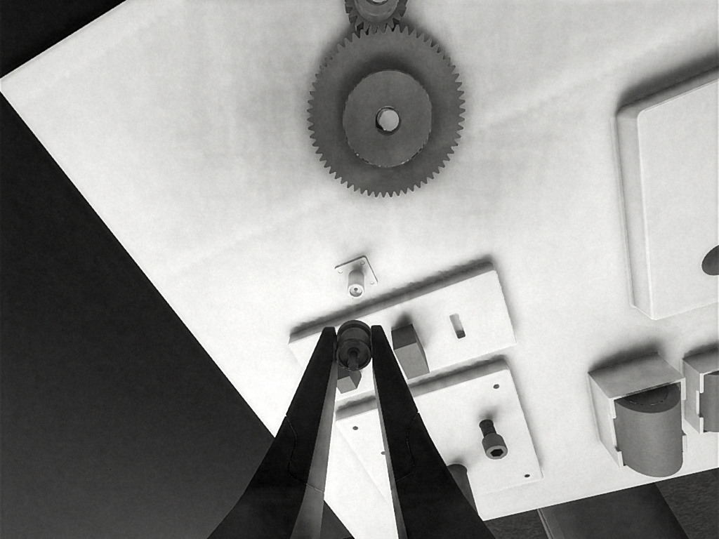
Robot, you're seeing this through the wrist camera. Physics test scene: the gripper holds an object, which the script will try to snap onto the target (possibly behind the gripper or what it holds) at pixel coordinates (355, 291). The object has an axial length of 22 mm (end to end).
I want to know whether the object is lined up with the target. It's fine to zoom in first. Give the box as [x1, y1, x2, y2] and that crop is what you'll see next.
[250, 230, 400, 380]
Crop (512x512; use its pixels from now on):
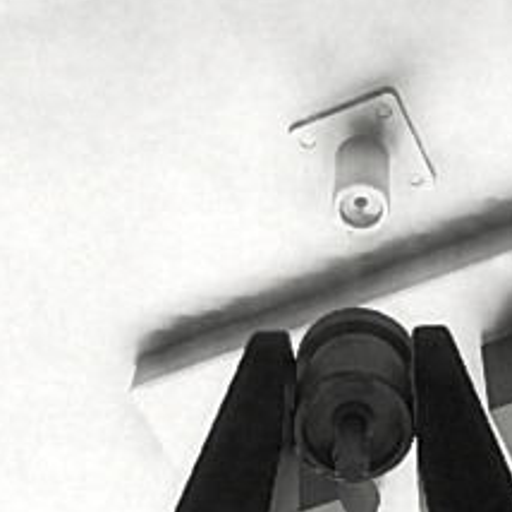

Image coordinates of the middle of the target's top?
(360, 209)

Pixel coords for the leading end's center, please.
(357, 361)

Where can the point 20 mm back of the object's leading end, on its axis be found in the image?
(351, 454)

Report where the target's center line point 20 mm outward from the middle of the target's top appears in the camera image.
(358, 290)

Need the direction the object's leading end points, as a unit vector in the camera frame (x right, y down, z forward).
[0.02, -0.29, 0.96]

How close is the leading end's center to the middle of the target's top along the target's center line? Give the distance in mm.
29 mm

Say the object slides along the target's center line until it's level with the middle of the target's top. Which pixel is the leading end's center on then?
(361, 234)

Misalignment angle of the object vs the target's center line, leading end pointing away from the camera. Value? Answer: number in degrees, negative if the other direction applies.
9

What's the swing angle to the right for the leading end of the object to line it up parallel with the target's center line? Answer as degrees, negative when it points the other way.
-1

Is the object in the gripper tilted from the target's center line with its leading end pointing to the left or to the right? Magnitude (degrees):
Right, 1°

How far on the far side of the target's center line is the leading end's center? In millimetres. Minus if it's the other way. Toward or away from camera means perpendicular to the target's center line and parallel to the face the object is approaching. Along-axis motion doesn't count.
4

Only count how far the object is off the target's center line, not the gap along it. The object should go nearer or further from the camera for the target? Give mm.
Nearer, 4 mm.

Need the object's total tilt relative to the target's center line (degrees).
9°
